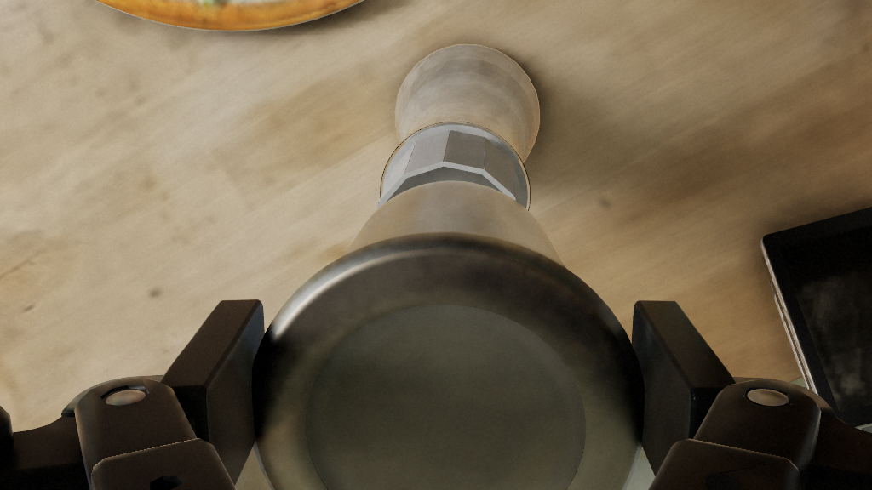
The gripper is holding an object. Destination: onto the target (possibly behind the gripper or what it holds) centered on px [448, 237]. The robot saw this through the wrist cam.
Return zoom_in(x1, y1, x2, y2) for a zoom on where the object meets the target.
zoom_in(210, 0, 690, 480)
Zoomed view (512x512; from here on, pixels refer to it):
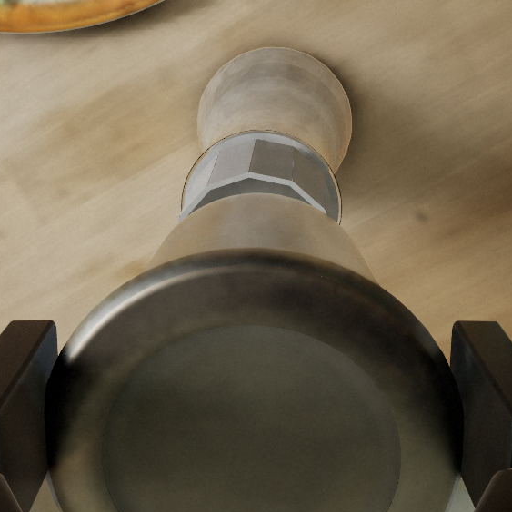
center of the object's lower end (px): (258, 300)
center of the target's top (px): (254, 252)
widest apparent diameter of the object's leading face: 226 px
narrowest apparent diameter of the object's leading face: 207 px
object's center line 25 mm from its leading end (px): (256, 351)
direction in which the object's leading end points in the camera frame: [0.04, -0.34, 0.94]
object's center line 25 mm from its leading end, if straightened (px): (252, 350)
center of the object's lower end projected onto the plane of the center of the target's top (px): (266, 239)
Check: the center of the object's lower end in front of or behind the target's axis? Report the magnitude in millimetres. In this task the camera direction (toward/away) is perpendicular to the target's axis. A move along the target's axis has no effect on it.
4 mm in front
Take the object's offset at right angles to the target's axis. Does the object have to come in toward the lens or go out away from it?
out
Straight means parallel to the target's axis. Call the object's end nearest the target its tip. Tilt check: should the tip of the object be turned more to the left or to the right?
right
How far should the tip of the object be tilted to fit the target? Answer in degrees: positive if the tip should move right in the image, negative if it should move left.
+2°
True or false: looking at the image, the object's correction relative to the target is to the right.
False
